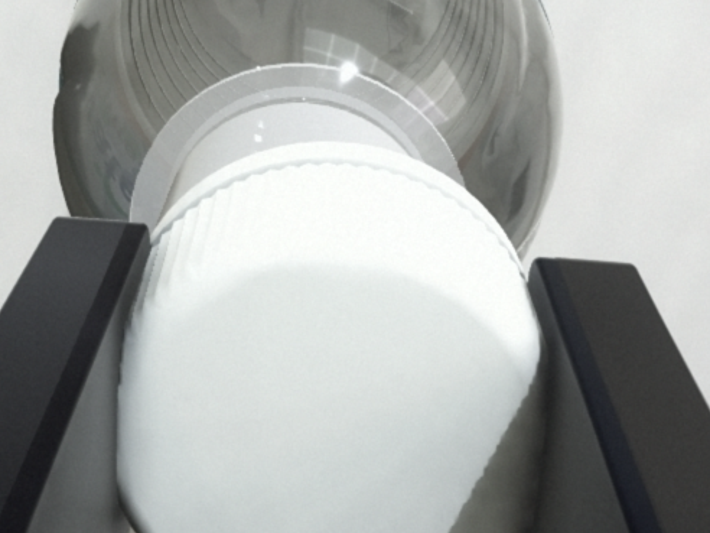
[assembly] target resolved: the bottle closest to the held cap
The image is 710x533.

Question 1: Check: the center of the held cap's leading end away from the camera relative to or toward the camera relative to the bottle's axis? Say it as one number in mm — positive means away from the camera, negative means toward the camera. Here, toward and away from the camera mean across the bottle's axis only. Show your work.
Leading end at (327, 330), bottle at (298, 234)
Gap along the axis ≈ 20.5 mm
Pushed straight on, it lands at (326, 228)
Its miss has a component of 6.1 px toward the camera
Scale that way ≈ 10.11 px/mm
Offset = 6.1 / 10.11 = 0.6 mm
Answer: -0.6

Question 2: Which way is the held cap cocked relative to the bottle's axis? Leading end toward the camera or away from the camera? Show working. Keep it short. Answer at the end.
If it were straight, the held cap would be seen about 27° from end-on
It's seen about 30° from end-on
Its back end leans 30 - 27 = 3° away from the camera, so its leading end points toward the camera
Answer: toward

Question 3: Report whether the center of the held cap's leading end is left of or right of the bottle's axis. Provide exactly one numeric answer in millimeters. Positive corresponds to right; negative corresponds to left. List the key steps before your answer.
Leading end at (327, 330), bottle at (298, 234)
Gap along the axis ≈ 20.5 mm
Pushed straight on, it lands at (326, 228)
Its miss has a component of 27.3 px right
Scale that way ≈ 10.77 px/mm
Offset = 27.3 / 10.77 = 2.5 mm
Answer: 2.5

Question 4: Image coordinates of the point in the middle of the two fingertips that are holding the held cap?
(330, 360)

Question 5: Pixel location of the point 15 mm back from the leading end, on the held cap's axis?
(329, 453)

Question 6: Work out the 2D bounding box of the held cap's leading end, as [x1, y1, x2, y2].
[128, 141, 531, 502]

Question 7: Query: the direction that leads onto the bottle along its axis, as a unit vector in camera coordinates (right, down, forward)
[0.06, -0.23, 0.97]

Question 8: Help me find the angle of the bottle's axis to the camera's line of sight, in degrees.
22°

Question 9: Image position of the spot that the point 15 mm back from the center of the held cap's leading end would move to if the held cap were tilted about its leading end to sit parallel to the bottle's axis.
(329, 441)
